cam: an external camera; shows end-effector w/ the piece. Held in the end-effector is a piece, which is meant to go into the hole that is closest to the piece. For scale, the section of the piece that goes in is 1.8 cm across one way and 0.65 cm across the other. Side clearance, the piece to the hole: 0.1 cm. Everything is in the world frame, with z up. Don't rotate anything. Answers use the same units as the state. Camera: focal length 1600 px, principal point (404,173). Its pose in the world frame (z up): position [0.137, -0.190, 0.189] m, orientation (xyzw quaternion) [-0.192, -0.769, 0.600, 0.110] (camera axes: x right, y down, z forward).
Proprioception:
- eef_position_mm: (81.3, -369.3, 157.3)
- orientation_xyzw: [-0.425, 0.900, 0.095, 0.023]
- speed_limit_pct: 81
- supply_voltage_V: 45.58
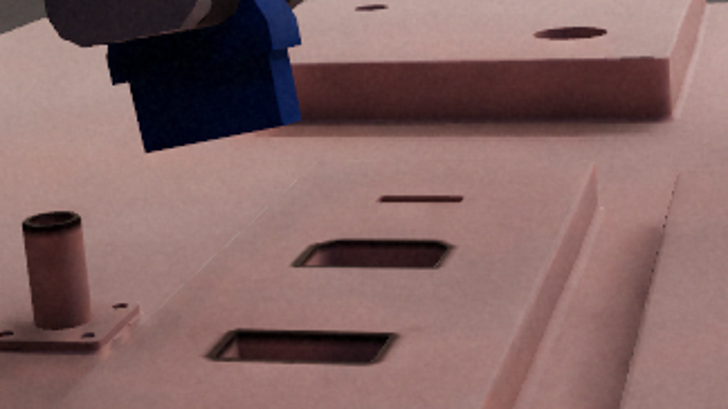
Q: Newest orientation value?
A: [-0.425, 0.900, 0.095, 0.023]
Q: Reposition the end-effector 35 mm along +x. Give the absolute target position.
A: (116.3, -369.3, 157.3)
